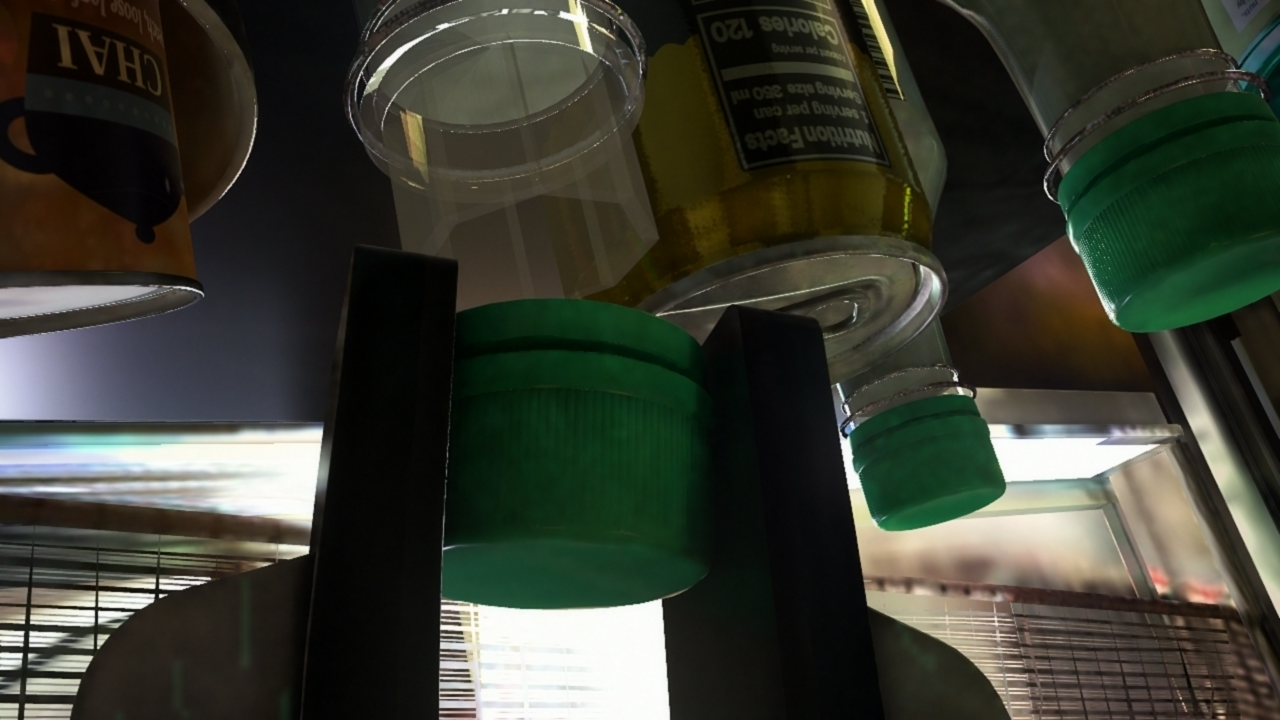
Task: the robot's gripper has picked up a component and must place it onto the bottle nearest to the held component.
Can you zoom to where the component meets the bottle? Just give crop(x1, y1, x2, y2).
crop(190, 0, 900, 710)
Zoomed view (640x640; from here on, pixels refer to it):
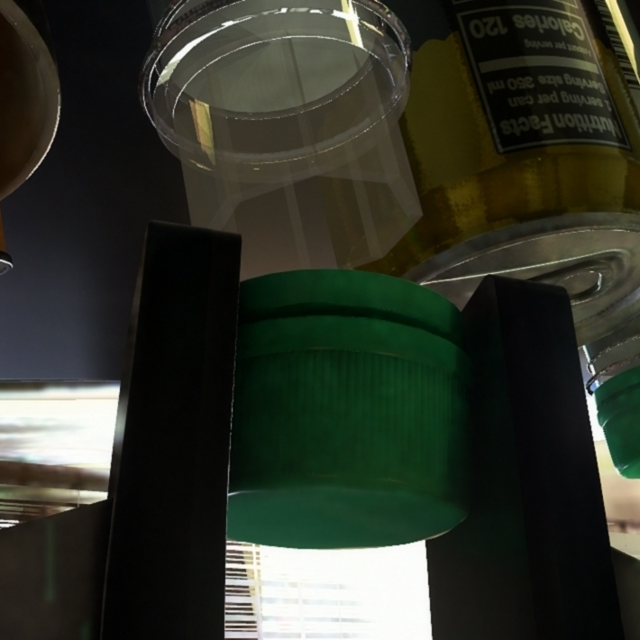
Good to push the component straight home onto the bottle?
No. Tilt the component's tail end 12° right, pivoting on its leading end. Move the component 5.5 mm toward the camera. Then push it straight on.
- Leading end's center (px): (332, 329)
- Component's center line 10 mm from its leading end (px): (330, 431)
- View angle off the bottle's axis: 61°
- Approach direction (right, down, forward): [-0.22, -0.89, 0.39]
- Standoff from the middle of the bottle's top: 7.8 mm
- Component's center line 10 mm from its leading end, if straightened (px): (354, 429)
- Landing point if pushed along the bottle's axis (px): (316, 257)
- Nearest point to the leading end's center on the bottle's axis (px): (328, 305)
